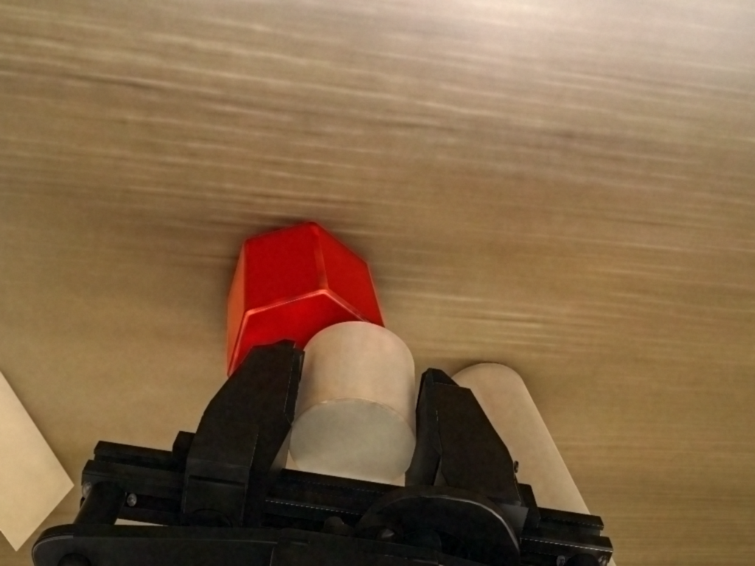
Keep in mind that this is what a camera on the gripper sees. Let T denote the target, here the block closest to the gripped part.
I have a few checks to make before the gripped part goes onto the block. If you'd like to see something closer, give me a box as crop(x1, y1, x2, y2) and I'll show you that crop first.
crop(200, 70, 670, 540)
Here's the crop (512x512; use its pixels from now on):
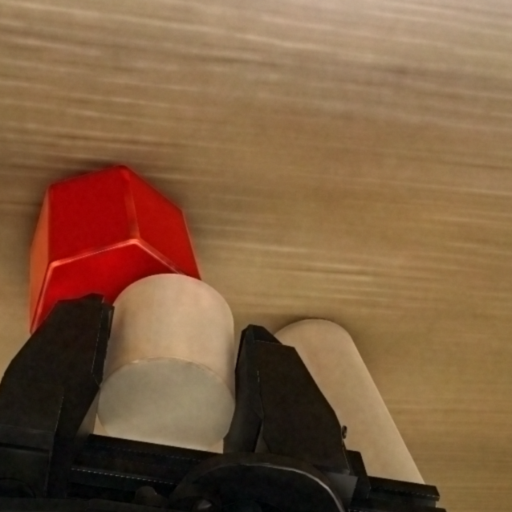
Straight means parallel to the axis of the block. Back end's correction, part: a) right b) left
a
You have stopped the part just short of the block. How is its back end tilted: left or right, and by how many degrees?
Left, 9.5°
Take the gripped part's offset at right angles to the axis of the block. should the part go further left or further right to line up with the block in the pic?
further left
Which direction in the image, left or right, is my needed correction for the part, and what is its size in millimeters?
Left, 12 mm
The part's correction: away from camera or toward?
Toward the camera.
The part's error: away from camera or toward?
Away from the camera.
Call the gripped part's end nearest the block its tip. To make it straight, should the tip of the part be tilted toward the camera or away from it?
The tip should be tilted 1.8° away from the camera.
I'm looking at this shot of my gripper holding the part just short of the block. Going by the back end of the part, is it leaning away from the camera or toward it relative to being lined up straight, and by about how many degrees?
Away from the camera, 1.8°
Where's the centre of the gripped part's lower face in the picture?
(171, 323)
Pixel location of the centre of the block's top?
(117, 313)
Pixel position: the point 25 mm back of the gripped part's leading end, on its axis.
(165, 397)
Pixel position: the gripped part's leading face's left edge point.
(110, 325)
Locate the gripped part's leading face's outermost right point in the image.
(234, 320)
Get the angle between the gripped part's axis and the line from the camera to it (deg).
39.0°
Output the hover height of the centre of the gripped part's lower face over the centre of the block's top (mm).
5 mm
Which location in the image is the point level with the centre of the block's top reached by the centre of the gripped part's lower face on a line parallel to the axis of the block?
(169, 310)
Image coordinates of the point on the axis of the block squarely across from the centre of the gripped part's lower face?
(118, 326)
